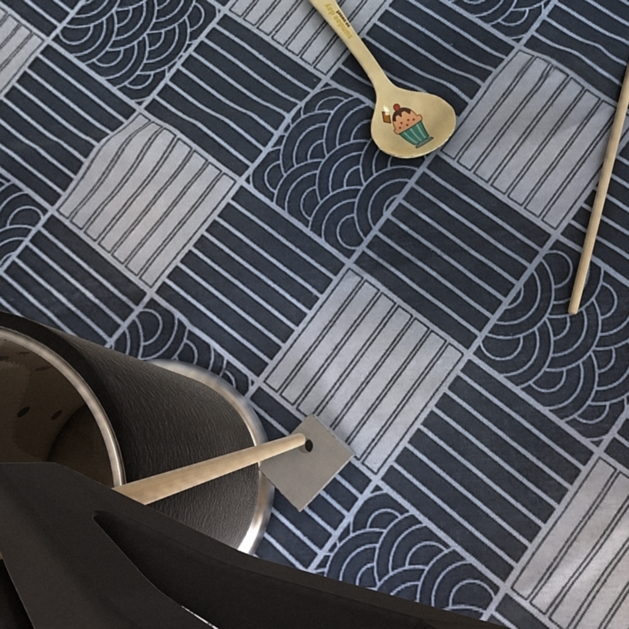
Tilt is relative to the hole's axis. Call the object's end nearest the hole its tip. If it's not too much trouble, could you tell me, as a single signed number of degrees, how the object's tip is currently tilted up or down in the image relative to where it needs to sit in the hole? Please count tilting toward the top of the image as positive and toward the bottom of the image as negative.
+4°

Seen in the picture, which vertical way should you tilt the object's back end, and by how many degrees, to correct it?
Up, 4°

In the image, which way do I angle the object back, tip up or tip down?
Tip down

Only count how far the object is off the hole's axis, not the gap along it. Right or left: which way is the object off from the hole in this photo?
It's off to the left.

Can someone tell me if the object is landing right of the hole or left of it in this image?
It's landing left of it.

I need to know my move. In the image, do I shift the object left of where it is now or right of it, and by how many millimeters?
Right of it, 1 mm

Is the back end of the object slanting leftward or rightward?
It slants leftward.

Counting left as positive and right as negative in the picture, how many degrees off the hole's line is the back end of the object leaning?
6°

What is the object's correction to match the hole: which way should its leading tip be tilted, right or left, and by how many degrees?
Left, 6 degrees

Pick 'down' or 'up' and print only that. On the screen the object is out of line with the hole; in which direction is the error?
up

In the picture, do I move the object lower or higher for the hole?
Move it lower in the picture.
